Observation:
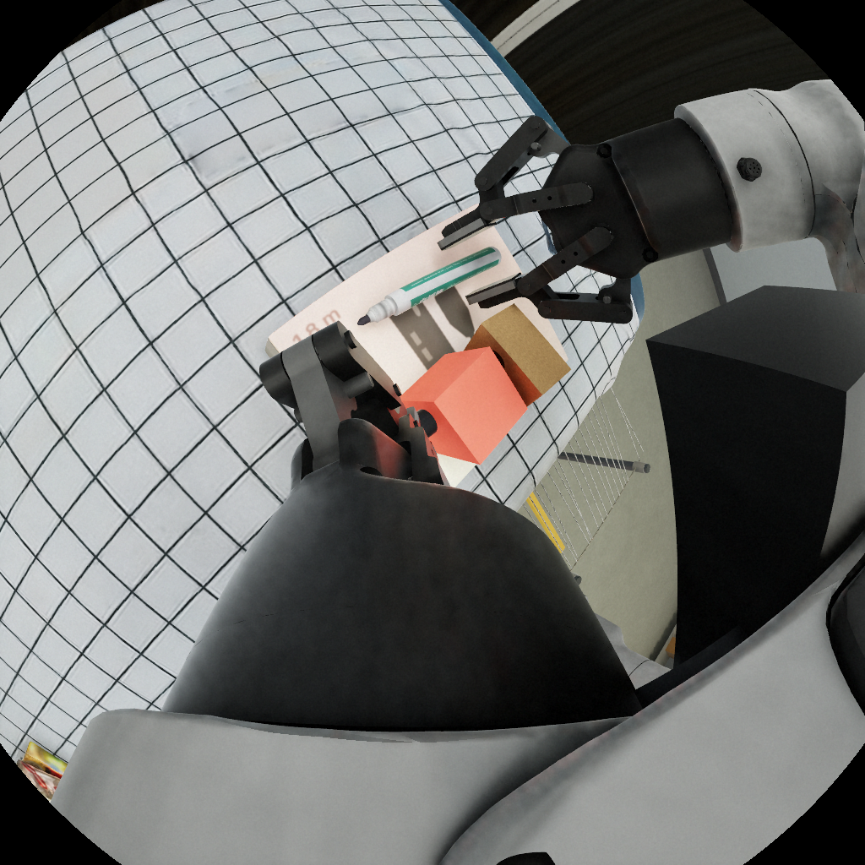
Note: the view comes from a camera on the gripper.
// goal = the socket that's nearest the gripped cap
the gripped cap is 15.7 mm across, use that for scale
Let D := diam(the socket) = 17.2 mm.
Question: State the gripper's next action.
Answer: Tilt the gripped cap's tail end 9° away from the viewer, pivoting on its leading end. Move the gripped cap 5.3 mm toward the top of the picture and 1.6 mm away from the viewer. Then slide it straight in.
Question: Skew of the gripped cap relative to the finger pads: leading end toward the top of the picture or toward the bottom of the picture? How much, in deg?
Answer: 0°
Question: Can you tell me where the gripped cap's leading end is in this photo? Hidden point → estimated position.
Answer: (427, 421)
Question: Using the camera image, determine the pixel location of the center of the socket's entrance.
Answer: (494, 361)
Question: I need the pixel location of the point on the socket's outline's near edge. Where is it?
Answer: (500, 356)
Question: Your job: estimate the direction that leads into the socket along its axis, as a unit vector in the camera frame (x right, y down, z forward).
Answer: [0.74, -0.56, 0.37]
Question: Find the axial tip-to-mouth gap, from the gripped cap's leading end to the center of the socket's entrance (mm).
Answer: 62.2 mm
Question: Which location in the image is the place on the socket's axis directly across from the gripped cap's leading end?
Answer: (421, 414)
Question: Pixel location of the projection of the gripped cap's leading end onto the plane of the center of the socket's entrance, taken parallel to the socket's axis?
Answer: (500, 367)
